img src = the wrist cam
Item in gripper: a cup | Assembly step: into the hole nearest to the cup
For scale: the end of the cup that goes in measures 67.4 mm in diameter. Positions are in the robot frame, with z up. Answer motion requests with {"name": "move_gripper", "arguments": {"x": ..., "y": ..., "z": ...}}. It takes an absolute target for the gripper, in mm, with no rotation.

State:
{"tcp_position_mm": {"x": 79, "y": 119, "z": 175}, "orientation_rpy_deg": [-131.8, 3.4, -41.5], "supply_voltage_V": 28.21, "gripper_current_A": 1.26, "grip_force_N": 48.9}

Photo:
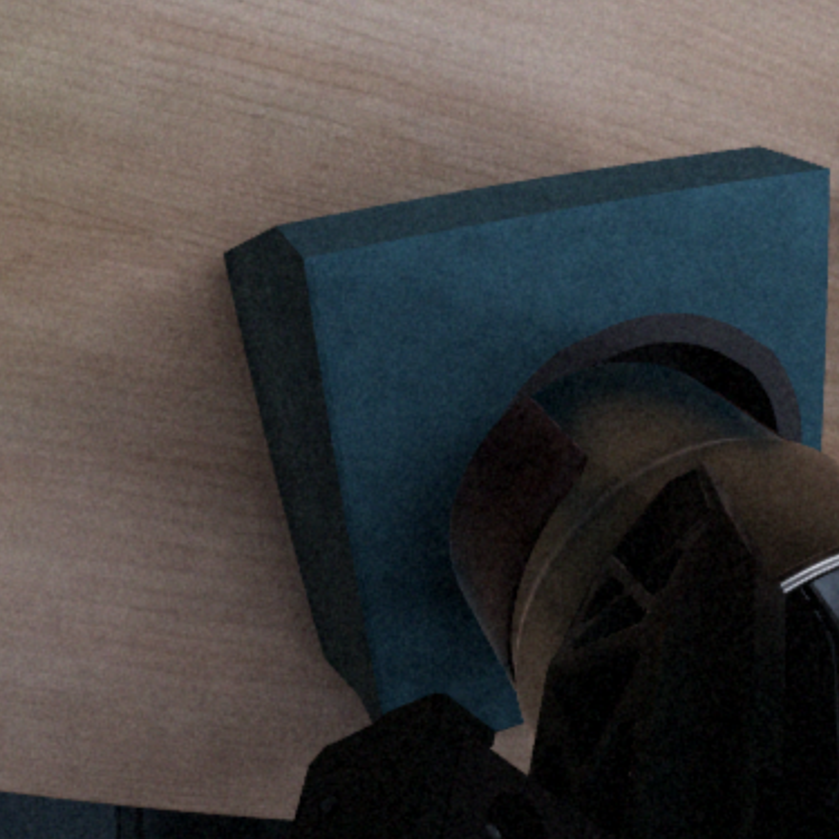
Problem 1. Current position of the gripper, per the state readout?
{"x": 79, "y": 119, "z": 175}

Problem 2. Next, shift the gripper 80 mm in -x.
{"name": "move_gripper", "arguments": {"x": -1, "y": 119, "z": 175}}
